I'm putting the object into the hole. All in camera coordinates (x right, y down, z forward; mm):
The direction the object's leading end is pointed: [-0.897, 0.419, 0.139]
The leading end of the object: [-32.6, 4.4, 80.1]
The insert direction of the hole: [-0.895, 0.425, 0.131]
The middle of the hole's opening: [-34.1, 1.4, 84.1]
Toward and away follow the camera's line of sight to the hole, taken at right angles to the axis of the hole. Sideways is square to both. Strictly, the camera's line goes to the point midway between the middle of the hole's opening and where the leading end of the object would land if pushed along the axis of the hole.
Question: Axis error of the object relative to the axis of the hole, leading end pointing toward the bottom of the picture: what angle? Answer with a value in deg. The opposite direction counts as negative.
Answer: 0
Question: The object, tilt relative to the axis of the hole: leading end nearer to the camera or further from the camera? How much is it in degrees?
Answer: 0°
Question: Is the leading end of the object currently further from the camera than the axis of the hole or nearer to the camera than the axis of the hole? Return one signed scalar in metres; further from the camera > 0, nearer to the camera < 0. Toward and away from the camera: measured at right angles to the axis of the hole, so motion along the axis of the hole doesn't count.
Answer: -0.004
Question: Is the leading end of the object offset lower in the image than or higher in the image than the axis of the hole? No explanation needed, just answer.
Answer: Lower
